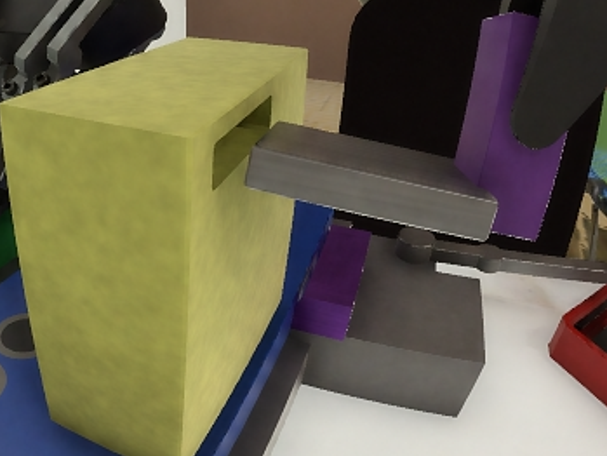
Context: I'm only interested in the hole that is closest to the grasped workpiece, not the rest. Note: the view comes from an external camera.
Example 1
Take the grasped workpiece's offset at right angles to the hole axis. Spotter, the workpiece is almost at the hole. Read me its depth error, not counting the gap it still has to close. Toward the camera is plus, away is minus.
+2 mm

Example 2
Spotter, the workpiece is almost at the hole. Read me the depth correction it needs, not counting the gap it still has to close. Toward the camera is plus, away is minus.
-2 mm

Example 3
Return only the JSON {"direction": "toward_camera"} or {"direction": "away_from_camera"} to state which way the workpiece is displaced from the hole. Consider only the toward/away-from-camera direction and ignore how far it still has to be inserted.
{"direction": "toward_camera"}

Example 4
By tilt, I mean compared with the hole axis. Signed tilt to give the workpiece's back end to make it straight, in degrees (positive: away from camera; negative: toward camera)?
-8°

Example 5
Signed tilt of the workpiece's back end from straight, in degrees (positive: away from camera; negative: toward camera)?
+8°

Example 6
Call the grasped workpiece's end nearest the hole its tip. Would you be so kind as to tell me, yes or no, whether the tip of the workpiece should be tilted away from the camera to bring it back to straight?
Yes

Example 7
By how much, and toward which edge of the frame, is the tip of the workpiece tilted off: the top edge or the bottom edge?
3° toward the top edge

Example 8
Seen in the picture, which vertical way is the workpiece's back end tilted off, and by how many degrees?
Down, 3°

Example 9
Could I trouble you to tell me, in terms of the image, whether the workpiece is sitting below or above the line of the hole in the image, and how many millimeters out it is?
Below, 1 mm

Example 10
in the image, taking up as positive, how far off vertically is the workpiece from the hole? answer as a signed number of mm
-1 mm

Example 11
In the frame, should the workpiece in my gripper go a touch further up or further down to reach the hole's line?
up
